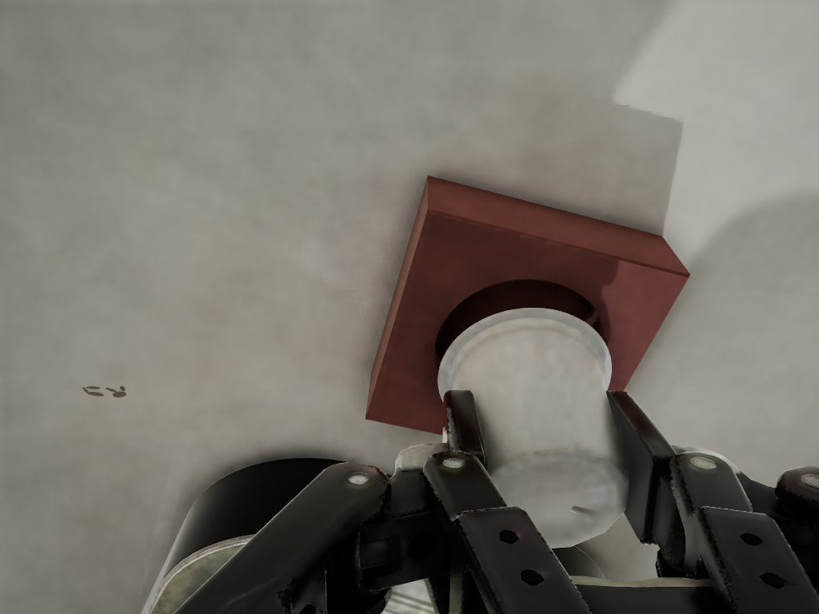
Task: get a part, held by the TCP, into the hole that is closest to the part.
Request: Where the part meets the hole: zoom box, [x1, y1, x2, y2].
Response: [330, 180, 750, 600]
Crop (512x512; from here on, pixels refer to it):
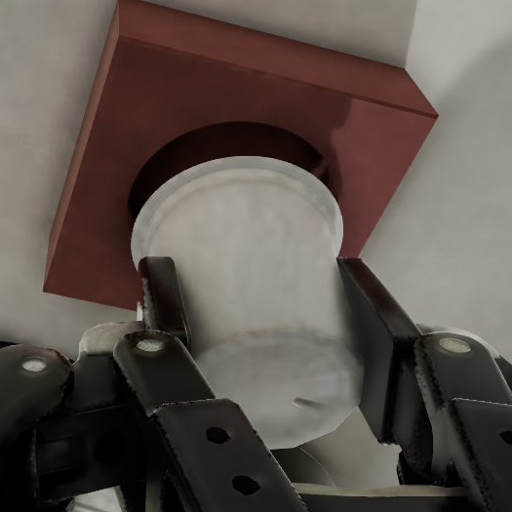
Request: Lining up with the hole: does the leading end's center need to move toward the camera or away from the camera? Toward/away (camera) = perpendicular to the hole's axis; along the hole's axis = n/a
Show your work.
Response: Leading end at (235, 239), hole at (231, 212)
Gap along the axis ≈ 5.6 mm
Pushed straight in, it lands at (232, 225)
Its miss has a component of 13.2 px away from the camera
Scale that way ≈ 3.22 px/mm
Offset = 13.2 / 3.22 = 4.1 mm
=> toward
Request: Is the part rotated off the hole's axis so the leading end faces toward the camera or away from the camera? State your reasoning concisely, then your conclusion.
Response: If it were straight, the part would be seen about 39° from end-on
It's seen about 41° from end-on
Its back end leans 41 - 39 = 2° away from the camera, so its leading end points toward the camera
=> toward
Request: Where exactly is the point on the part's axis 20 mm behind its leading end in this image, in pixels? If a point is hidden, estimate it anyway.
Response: (248, 298)
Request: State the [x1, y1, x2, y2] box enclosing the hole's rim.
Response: [126, 121, 337, 290]
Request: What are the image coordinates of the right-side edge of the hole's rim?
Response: (337, 191)
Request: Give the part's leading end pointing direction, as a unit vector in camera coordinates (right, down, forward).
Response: [0.01, -0.56, 0.83]
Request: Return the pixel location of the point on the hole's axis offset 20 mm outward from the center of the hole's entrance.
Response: (242, 265)
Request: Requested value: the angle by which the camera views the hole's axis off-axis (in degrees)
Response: 37
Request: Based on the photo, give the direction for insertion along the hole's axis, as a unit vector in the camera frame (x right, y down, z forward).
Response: [0.02, -0.53, 0.85]
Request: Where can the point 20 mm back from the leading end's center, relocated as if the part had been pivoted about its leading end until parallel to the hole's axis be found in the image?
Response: (247, 296)
